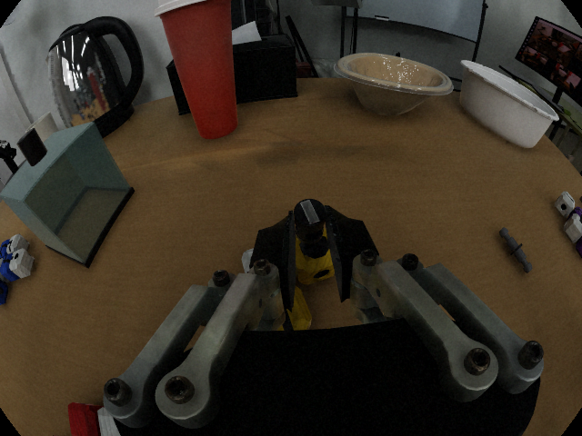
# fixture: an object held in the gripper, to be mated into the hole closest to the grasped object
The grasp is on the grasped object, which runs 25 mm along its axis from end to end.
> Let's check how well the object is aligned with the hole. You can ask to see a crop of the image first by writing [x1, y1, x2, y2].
[250, 170, 350, 270]
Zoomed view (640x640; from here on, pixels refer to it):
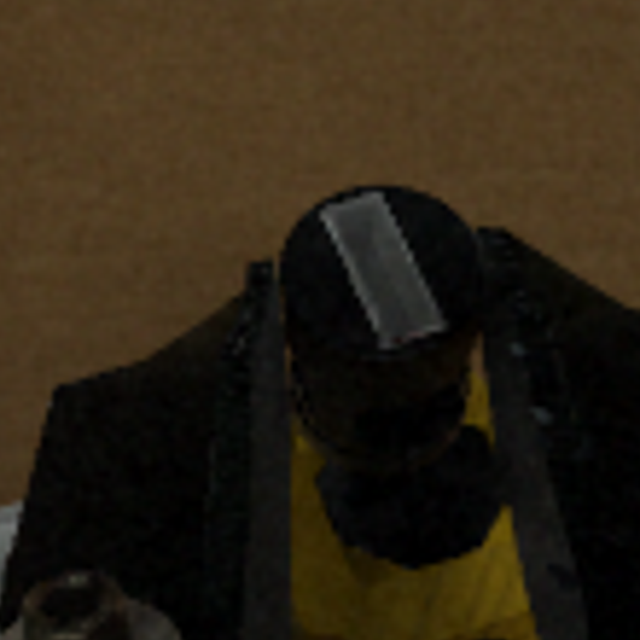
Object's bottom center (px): [379, 403]
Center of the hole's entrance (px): [413, 483]
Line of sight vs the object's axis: 26°
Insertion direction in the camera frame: [0.04, 0.63, 0.78]
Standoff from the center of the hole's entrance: 5.7 mm
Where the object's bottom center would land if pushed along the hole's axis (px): [377, 436]
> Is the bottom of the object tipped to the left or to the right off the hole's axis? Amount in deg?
0°
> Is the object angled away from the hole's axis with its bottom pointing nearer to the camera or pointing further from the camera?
Further
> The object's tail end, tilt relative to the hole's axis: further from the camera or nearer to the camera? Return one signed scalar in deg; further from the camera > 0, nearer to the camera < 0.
-9
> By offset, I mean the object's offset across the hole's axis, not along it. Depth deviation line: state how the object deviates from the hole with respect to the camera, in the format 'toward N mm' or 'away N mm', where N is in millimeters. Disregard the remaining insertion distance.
away 5.2 mm
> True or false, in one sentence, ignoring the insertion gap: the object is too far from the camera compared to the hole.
True, it is too far from the camera.
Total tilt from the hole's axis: 9°
